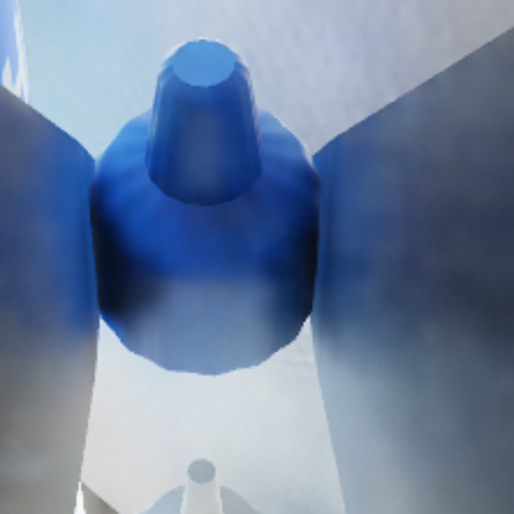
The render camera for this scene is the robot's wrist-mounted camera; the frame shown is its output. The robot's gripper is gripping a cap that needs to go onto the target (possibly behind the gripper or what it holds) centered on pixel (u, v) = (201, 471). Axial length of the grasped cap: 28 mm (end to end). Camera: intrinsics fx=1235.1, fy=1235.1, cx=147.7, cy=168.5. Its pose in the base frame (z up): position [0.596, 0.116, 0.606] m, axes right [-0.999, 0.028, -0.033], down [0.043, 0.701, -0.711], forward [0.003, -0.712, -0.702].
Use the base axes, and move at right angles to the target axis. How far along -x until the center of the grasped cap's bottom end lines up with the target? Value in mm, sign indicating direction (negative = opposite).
-0.4

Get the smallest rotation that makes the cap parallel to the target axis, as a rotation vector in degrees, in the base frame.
[9, -1, 0]
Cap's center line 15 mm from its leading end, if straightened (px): (205, 150)

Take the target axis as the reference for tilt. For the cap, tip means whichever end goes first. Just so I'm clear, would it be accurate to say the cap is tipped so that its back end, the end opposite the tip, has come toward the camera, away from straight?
Yes

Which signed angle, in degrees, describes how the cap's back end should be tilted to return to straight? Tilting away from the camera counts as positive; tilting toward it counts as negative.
+9°
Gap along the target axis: 31.9 mm

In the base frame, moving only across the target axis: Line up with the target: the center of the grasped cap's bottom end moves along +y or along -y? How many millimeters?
0.2 mm +y
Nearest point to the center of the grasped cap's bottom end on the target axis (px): (200, 275)
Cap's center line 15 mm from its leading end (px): (204, 172)

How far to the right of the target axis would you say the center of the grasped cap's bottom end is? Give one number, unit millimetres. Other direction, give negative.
0.4

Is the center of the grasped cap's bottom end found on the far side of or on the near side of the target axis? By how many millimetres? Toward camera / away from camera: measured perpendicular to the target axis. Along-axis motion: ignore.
0.2 mm to the far side
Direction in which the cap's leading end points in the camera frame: [0.04, 0.60, 0.80]
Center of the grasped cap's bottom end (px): (205, 273)
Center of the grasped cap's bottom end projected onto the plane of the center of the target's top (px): (205, 469)

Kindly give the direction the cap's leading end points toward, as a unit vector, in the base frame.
[-0.01, -0.15, -0.99]
